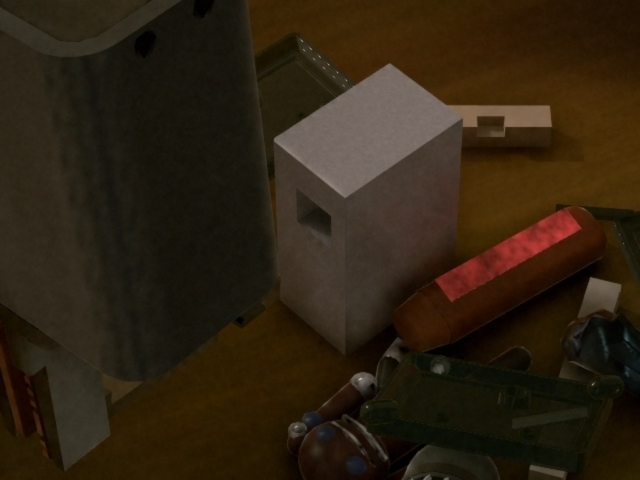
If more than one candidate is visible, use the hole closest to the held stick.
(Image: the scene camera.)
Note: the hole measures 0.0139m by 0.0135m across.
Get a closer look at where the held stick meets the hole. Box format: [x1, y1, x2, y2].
[200, 140, 390, 330]
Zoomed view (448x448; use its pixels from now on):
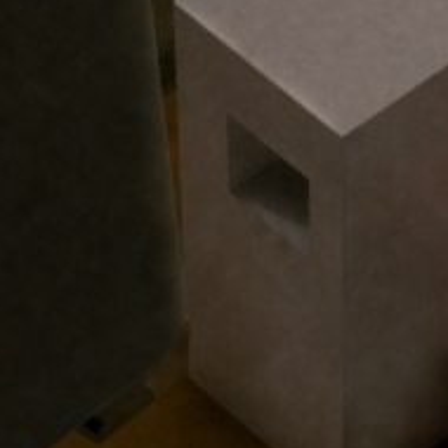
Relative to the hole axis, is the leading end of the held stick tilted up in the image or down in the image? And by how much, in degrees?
0°
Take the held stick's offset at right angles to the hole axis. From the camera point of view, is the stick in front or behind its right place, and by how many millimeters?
Behind, 2.7 mm
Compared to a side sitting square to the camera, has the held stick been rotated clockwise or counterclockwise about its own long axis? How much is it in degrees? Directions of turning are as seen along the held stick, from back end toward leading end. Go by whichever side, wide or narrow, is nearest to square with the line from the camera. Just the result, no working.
36° counterclockwise
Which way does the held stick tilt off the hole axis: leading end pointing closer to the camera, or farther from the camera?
Farther
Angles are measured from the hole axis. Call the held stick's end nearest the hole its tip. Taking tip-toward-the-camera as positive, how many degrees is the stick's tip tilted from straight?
-11 degrees
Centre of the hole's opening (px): [268, 185]
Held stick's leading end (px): [159, 326]
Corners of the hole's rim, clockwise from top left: [226, 112], [309, 179], [309, 258], [228, 191]
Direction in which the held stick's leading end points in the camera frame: [0.66, -0.46, 0.60]
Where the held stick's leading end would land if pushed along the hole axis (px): [290, 236]
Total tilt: 11°
